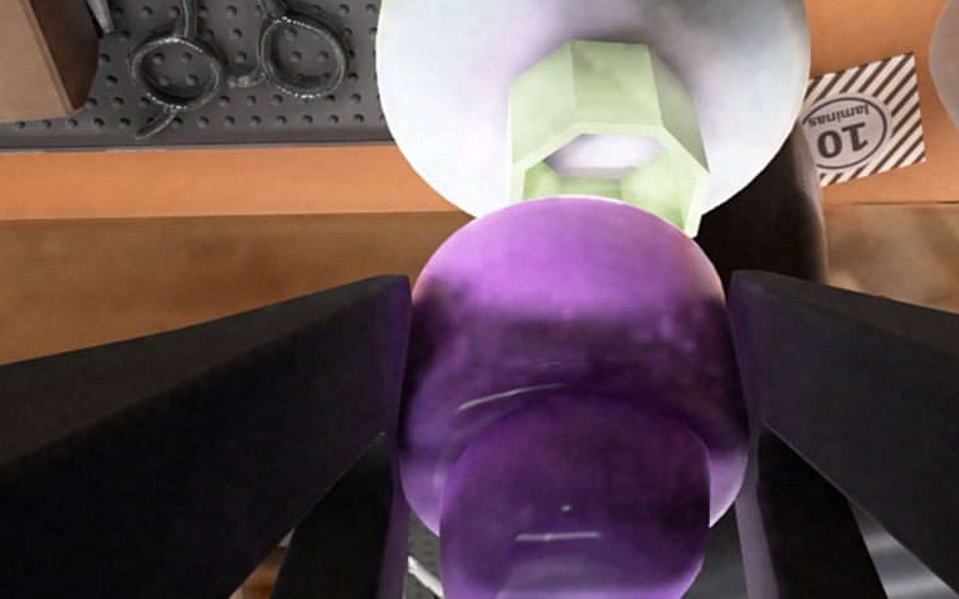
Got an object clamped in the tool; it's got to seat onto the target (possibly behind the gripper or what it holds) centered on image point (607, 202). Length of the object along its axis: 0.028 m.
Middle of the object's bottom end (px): (567, 311)
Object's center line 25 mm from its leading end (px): (578, 563)
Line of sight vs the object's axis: 44°
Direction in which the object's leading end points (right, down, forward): [-0.04, -0.62, 0.78]
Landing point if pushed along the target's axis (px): (559, 165)

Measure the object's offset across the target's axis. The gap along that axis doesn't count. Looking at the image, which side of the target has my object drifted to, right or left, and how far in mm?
Left, 5 mm

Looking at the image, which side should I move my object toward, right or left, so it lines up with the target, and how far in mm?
Right, 5 mm

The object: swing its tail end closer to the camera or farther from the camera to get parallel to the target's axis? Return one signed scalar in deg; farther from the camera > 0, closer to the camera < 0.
3

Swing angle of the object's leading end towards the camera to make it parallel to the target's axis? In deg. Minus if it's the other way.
3

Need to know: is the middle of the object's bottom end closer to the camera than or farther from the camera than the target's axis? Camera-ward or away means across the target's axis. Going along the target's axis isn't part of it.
Closer

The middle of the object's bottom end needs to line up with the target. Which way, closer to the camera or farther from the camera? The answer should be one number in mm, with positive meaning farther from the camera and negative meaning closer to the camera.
6
